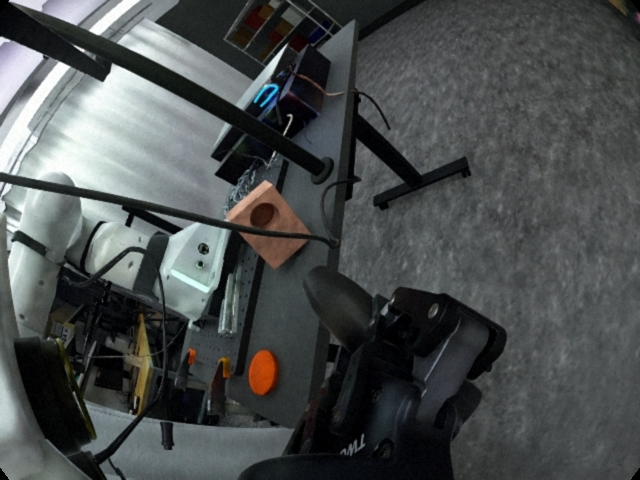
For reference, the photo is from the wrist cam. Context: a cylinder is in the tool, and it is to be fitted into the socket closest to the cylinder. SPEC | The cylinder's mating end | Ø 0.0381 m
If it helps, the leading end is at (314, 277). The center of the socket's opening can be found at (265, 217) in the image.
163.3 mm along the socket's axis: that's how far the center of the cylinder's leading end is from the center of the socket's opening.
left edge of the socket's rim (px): (249, 220)
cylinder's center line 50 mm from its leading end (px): (356, 319)
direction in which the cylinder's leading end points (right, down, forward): [-0.60, -0.53, 0.60]
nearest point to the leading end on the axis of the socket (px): (316, 274)
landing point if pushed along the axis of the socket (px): (263, 219)

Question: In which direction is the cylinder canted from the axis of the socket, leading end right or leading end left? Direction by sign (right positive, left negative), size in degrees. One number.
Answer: -13

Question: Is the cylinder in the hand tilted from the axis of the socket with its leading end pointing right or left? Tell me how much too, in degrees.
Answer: left, 13°

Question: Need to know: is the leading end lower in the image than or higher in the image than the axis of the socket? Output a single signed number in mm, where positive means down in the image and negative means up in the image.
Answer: 1.8

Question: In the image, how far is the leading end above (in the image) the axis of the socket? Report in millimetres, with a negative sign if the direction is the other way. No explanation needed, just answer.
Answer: -1.8

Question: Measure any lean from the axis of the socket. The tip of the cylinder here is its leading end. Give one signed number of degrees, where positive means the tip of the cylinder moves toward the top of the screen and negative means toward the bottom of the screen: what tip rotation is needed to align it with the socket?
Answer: -15
